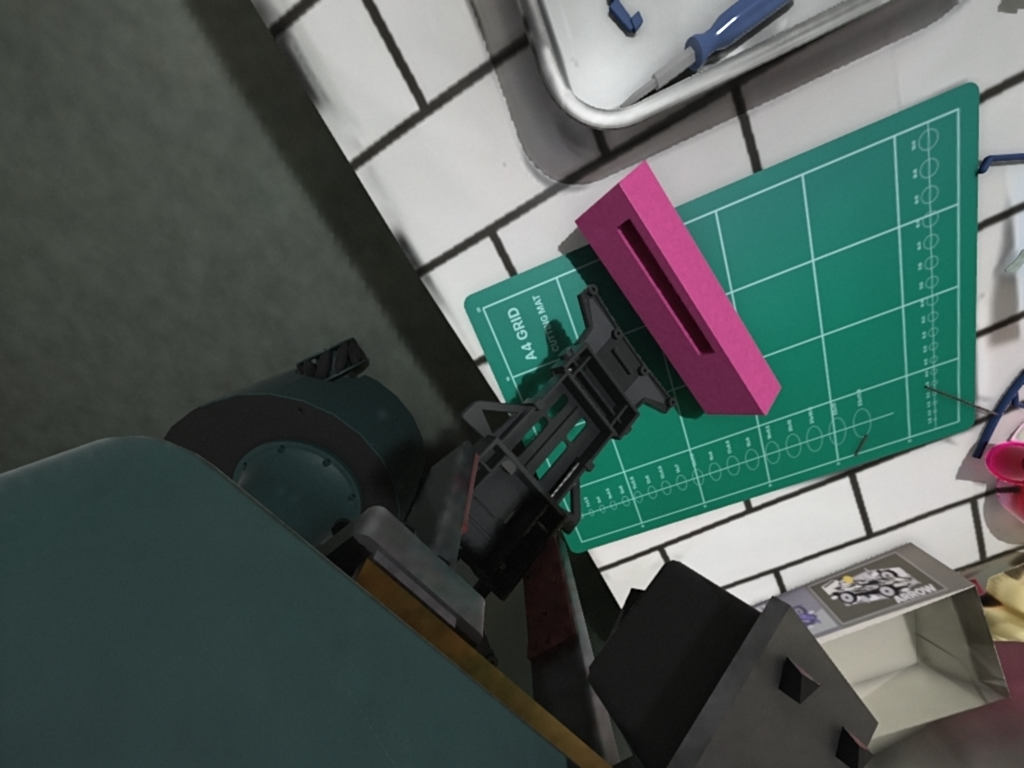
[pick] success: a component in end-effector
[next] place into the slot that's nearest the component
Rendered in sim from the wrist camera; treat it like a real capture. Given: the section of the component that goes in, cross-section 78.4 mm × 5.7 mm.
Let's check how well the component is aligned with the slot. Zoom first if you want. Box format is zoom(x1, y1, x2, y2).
zoom(310, 60, 880, 630)
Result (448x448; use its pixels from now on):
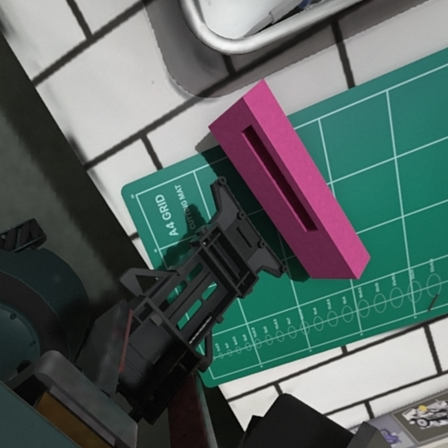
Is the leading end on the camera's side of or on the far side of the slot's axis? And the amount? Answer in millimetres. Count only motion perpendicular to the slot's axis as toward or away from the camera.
14.1 mm to the far side
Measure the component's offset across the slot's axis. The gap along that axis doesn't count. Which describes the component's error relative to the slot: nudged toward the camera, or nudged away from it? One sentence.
It's nudged away from the camera.
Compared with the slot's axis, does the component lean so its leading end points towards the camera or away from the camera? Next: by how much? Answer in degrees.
0.2 degrees towards
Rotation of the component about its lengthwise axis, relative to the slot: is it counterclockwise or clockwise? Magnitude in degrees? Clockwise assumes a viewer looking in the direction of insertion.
0.8 degrees counterclockwise
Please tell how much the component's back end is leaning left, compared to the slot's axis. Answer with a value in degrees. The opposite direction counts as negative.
1.1
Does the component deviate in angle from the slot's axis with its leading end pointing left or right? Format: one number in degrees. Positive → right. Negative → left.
1.1
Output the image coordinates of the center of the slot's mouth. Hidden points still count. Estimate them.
(280, 182)
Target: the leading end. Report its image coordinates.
(254, 224)
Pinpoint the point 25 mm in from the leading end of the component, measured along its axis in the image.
(232, 250)
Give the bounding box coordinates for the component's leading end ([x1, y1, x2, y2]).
[217, 174, 289, 269]
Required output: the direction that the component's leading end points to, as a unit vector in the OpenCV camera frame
[0.67, -0.66, 0.35]
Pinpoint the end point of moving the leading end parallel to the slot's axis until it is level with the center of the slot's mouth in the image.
(275, 199)
